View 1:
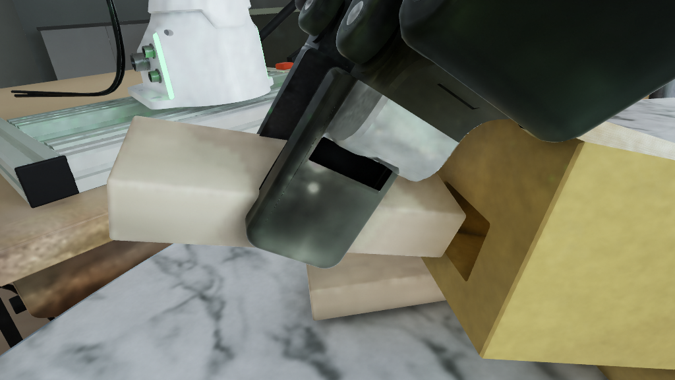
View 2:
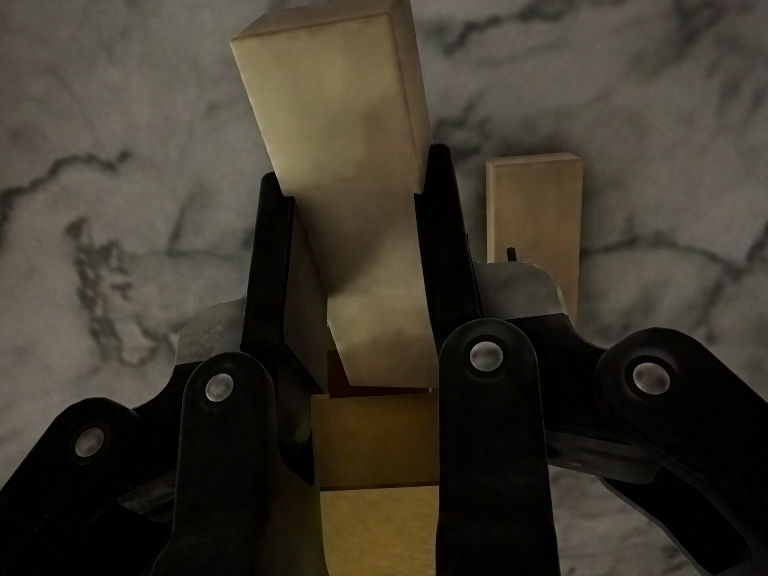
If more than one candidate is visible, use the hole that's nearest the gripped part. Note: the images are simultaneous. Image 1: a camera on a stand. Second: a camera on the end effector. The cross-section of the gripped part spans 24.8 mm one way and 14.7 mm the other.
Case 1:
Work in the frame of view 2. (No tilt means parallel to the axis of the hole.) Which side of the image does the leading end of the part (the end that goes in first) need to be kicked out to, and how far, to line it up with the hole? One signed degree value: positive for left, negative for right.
8°
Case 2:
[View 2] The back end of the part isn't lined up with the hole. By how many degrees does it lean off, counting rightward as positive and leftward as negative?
-8°
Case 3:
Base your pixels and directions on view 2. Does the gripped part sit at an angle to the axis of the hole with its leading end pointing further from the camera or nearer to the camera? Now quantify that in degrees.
1 degree further
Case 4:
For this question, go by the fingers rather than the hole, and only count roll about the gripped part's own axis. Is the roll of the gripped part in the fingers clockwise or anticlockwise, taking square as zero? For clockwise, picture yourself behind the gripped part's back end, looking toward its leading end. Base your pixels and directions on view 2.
Clockwise
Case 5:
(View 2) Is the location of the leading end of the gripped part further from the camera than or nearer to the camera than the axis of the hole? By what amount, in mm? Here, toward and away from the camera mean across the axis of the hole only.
1.7 mm nearer
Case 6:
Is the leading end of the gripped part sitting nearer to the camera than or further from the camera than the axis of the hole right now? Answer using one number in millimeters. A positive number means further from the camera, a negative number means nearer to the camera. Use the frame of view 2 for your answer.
-1.7
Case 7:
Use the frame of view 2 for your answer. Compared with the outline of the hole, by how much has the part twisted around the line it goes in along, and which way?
Clockwise, 13°.
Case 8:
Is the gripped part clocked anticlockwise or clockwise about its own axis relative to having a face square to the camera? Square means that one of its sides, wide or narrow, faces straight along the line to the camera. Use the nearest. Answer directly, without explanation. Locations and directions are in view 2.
Clockwise
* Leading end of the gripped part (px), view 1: x=434, y=206
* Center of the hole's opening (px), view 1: x=454, y=226
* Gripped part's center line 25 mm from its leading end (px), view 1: x=349, y=197
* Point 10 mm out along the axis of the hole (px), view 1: x=418, y=221
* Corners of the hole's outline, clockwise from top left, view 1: x=444, y=179, x=491, y=224, x=466, y=283, x=427, y=228
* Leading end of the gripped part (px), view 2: x=408, y=364
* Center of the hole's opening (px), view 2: x=374, y=370
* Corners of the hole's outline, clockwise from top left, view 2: x=321, y=350, x=427, y=344, x=432, y=392, x=316, y=399
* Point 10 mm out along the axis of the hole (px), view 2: x=370, y=338
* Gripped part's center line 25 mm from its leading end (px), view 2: x=386, y=278
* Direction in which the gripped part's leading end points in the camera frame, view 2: [0.20, 0.77, 0.60]
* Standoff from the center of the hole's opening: 2.8 mm
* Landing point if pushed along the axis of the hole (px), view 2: x=409, y=373
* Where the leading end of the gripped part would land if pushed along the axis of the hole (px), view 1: x=444, y=207
